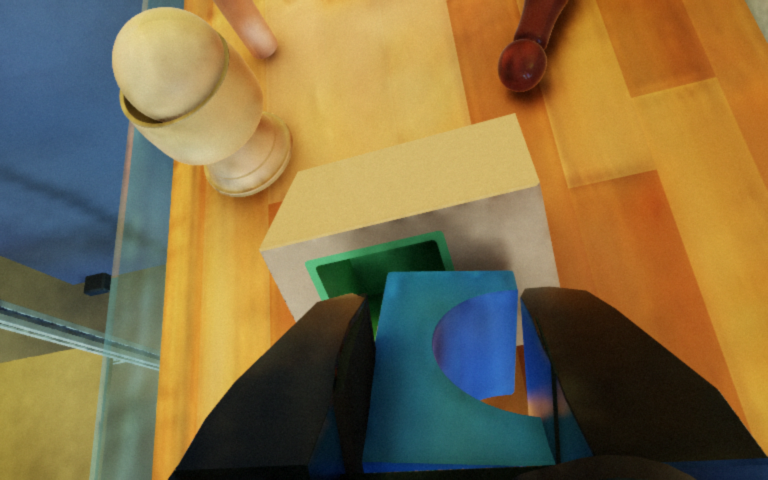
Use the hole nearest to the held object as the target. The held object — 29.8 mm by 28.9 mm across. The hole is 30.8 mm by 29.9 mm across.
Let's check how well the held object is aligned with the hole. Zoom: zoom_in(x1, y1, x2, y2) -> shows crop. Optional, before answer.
zoom_in(300, 100, 680, 480)
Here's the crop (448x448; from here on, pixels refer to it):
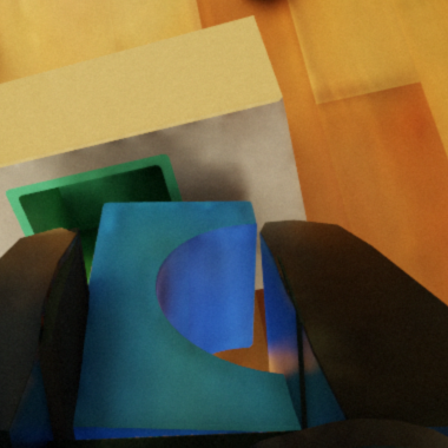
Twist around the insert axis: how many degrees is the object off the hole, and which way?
14°, clockwise
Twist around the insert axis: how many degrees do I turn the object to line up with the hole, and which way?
14°, counterclockwise
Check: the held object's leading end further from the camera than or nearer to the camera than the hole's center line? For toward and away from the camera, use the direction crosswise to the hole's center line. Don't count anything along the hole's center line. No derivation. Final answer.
further
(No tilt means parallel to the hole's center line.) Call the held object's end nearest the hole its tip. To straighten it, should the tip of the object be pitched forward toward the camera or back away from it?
The tip should be pitched forward toward the camera.
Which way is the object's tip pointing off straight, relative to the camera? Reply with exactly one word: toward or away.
away
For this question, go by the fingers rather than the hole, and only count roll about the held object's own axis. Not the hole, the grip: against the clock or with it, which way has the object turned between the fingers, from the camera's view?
with
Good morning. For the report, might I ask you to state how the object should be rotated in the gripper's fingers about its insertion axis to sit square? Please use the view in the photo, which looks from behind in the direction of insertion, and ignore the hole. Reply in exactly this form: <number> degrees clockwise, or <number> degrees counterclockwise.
5 degrees counterclockwise
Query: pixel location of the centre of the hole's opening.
(108, 237)
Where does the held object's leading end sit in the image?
(177, 261)
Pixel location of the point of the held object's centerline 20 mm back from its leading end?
(179, 320)
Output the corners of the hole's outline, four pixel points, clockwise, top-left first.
(17, 196), (159, 164), (195, 275), (64, 299)
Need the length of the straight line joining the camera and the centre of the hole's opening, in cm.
14.2 cm
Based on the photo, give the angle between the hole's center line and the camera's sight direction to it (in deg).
38°
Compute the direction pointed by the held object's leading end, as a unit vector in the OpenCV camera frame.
[0.09, -0.40, 0.91]
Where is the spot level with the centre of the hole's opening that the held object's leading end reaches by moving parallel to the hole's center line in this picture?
(177, 248)
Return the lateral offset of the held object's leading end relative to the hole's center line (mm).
15.0 mm
